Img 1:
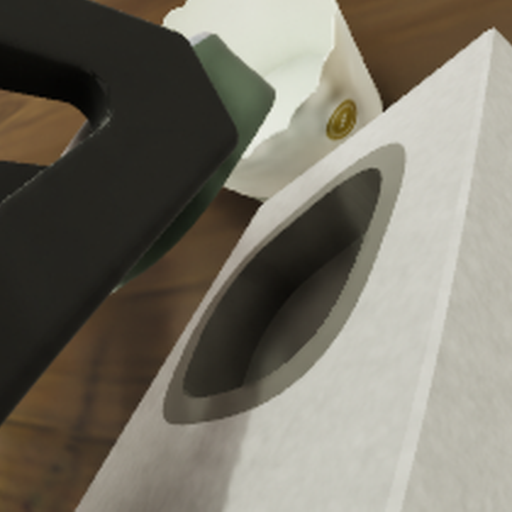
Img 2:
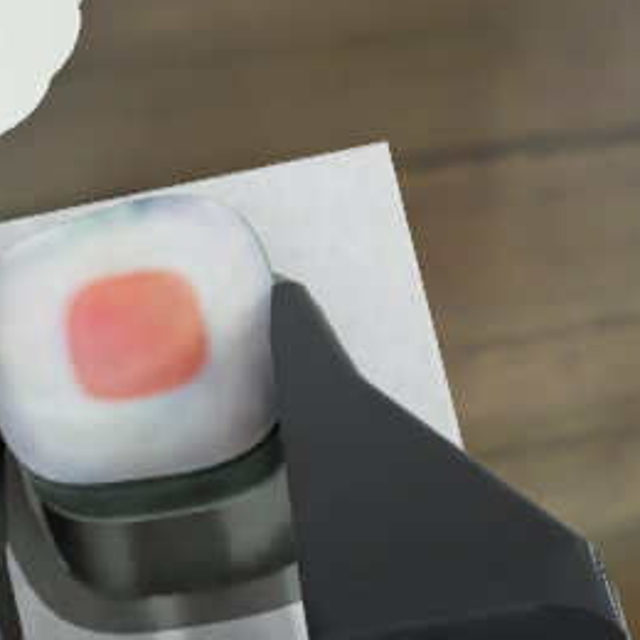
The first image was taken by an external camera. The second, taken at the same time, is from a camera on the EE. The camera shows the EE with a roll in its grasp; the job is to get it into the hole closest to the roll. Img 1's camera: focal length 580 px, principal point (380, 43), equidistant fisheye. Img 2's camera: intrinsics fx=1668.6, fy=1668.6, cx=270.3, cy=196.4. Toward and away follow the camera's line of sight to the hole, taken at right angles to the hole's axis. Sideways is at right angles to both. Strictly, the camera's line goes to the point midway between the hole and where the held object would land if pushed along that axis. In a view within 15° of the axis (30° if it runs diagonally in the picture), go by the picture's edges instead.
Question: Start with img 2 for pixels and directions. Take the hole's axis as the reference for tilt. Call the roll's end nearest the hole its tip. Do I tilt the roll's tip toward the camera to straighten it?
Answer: Yes.

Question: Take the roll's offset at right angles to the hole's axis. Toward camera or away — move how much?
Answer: 1.5 mm toward the camera.

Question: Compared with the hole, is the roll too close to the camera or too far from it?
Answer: Too far

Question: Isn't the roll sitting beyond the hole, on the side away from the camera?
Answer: Yes
